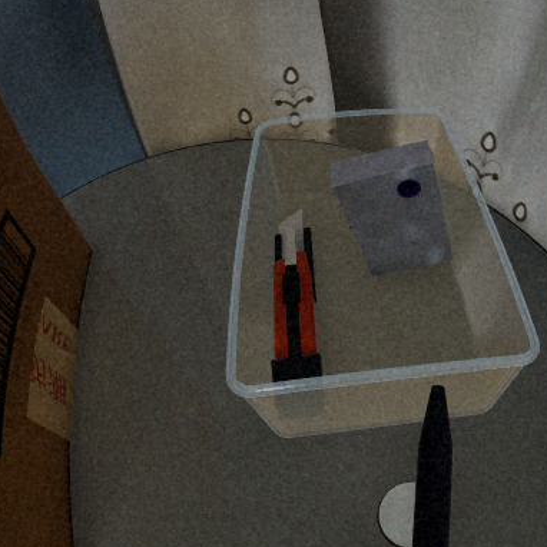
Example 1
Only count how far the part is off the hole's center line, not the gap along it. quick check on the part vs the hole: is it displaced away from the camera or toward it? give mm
toward the camera, 1.6 mm
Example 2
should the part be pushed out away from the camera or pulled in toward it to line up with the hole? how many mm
pushed out away from the camera, 1.6 mm
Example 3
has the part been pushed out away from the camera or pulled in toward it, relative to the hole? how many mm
pulled in toward the camera, 1.6 mm
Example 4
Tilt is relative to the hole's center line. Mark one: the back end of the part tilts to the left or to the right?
left
